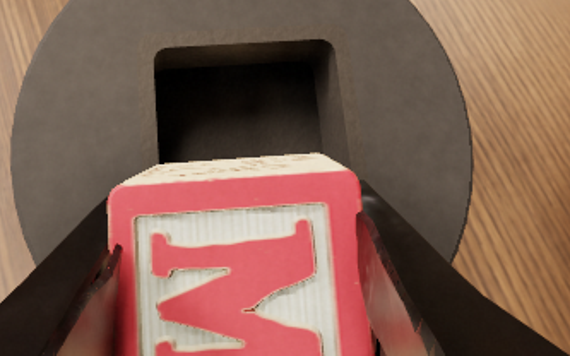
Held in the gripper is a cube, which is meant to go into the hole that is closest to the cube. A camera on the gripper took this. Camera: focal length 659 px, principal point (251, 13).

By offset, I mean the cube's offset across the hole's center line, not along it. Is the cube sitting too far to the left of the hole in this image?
Yes
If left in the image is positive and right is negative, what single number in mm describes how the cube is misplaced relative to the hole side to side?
+3.2 mm
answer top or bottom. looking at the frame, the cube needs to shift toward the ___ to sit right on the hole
top
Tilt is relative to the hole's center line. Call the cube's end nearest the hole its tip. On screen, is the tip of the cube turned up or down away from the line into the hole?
up
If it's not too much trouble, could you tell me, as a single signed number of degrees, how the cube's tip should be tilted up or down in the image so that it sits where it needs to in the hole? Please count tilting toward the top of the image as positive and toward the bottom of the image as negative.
-9°
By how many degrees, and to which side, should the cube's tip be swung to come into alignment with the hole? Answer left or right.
9 degrees, left
